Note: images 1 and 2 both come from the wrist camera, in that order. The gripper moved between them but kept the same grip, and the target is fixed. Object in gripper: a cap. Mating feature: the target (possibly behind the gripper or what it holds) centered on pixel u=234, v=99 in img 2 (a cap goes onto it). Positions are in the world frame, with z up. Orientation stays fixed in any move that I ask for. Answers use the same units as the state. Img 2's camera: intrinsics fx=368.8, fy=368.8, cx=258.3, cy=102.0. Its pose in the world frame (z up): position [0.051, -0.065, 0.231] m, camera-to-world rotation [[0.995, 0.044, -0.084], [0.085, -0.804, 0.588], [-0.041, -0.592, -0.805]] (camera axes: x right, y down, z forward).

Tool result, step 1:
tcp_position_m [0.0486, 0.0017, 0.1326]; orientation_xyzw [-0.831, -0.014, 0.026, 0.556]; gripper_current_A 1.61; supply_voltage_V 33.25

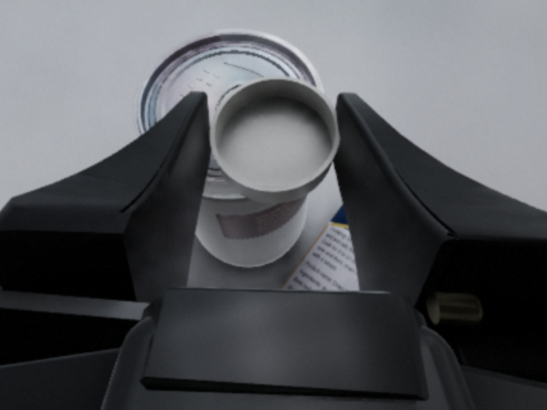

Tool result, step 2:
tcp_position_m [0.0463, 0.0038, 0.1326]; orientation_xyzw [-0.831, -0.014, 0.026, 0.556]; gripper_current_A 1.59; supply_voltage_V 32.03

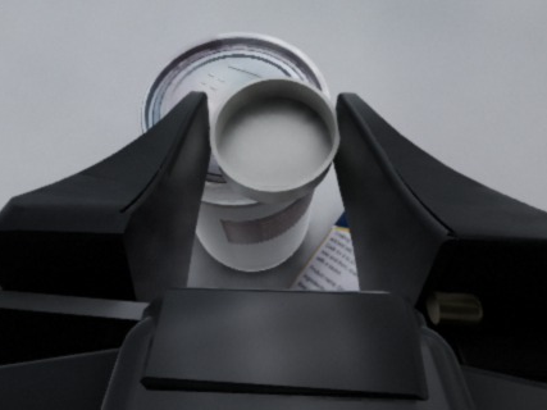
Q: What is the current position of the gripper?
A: [0.0463, 0.0038, 0.1326]
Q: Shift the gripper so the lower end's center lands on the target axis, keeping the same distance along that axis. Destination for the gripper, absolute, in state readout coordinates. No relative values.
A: [0.0292, 0.0280, 0.1326]
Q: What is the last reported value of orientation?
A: [-0.831, -0.014, 0.026, 0.556]
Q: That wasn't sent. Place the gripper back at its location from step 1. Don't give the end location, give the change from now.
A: [0.0023, -0.0021, 0.0000]
